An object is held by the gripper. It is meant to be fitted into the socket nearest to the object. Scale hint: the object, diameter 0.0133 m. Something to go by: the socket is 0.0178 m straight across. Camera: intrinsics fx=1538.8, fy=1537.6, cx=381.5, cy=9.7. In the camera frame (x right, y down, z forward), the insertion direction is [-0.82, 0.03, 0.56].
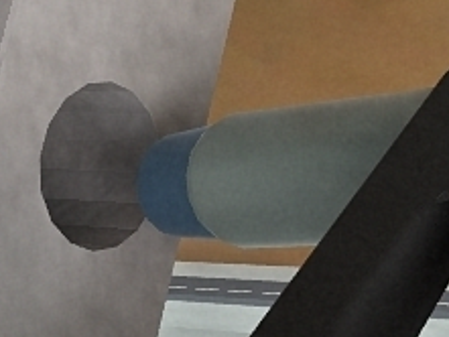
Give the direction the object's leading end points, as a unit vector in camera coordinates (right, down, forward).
[-0.70, 0.13, 0.70]
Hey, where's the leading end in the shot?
(179, 185)
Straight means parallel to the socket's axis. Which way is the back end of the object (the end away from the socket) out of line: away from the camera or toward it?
Toward it
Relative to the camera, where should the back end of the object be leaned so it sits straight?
Away from the camera
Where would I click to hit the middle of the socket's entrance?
(102, 165)
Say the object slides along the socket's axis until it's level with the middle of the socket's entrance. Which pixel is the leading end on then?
(116, 182)
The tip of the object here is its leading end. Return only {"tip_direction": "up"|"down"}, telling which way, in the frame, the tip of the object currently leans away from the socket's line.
{"tip_direction": "down"}
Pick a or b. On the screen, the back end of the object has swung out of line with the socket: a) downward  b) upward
b
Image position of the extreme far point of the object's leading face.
(220, 186)
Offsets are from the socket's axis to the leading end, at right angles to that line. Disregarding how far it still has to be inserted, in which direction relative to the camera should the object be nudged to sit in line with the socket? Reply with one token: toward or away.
toward
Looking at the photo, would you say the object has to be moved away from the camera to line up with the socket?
No
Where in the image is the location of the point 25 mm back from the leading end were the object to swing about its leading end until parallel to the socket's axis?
(376, 194)
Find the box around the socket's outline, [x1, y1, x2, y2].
[39, 81, 160, 251]
